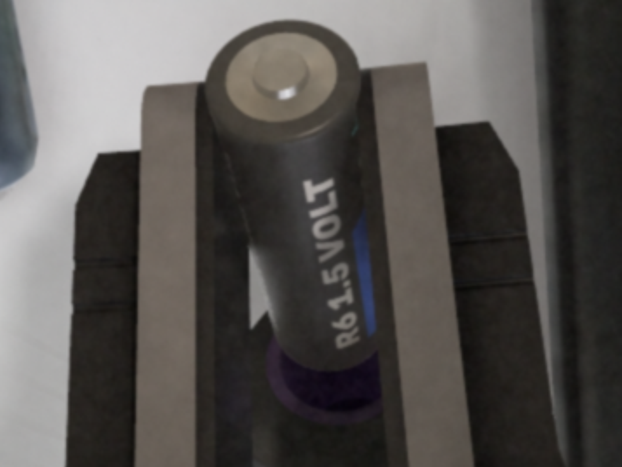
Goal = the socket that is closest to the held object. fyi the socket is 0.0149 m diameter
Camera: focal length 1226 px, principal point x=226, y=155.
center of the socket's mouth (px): x=339, y=358
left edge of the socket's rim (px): x=279, y=368
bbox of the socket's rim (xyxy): [279, 307, 401, 411]
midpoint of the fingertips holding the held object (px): x=298, y=178
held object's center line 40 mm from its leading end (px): x=292, y=130
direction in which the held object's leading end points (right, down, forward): [0.16, 0.56, 0.81]
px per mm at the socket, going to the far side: 6.9
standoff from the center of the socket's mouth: 4.7 mm
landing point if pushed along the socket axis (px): x=335, y=342
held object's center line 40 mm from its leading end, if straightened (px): x=286, y=87
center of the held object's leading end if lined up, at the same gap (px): x=335, y=336
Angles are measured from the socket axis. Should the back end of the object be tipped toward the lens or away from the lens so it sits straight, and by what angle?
Away from the lens, 7.9°
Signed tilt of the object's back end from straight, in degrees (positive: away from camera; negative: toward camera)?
-7.9°
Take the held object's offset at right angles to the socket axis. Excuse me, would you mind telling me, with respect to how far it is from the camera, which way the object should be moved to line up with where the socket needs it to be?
Nearer the camera
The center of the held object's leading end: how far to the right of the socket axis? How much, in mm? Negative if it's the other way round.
-0.2
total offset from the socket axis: 2.4 mm
